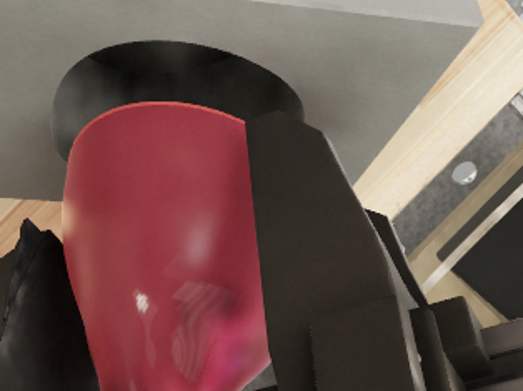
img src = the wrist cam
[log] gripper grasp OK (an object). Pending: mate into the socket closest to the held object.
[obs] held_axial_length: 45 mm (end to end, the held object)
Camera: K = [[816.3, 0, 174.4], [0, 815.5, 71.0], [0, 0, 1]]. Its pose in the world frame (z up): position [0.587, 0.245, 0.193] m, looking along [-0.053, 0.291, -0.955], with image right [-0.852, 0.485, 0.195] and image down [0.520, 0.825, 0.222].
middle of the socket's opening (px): (171, 122)
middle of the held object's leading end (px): (173, 182)
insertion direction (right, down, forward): [-0.04, -0.80, 0.60]
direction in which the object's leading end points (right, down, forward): [-0.03, -0.71, 0.70]
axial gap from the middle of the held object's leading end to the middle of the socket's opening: 6 mm
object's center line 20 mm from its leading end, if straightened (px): (178, 292)
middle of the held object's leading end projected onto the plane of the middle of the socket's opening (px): (172, 153)
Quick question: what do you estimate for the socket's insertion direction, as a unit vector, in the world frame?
[-0.42, -0.51, -0.76]
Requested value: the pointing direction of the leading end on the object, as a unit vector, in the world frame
[-0.38, -0.39, -0.84]
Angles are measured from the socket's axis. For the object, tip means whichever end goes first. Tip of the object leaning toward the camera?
No
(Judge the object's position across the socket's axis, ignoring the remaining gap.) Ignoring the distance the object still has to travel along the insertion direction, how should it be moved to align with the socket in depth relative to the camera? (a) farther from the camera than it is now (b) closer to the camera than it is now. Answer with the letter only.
b
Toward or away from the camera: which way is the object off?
Away from the camera
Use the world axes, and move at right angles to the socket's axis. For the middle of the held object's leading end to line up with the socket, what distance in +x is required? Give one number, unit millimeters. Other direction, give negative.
-3
